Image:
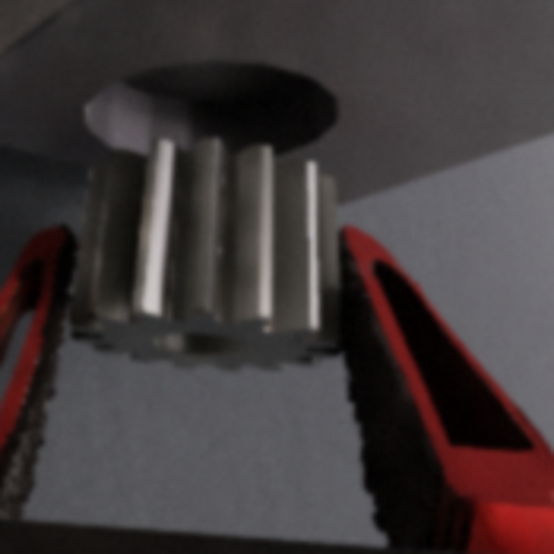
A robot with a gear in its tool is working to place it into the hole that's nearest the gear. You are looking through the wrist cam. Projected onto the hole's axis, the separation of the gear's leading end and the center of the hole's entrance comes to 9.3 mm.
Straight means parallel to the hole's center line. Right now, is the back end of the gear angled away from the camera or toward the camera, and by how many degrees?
Toward the camera, 2 degrees
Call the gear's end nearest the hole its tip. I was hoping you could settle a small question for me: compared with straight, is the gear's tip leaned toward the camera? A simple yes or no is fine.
No
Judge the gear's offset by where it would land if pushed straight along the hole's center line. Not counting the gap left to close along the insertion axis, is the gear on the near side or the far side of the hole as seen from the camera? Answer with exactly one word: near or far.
far
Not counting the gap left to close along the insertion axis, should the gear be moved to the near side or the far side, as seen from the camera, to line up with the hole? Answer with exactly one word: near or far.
near
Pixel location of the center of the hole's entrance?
(211, 119)
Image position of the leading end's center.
(212, 186)
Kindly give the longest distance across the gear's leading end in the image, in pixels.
246 px
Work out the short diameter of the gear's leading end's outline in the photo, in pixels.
89 px
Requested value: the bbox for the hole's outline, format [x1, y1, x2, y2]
[86, 62, 337, 164]
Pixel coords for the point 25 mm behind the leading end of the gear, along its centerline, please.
(204, 343)
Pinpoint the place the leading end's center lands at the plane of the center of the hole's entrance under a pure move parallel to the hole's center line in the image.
(211, 135)
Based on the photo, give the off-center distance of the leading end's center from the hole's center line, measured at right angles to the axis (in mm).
7.4 mm
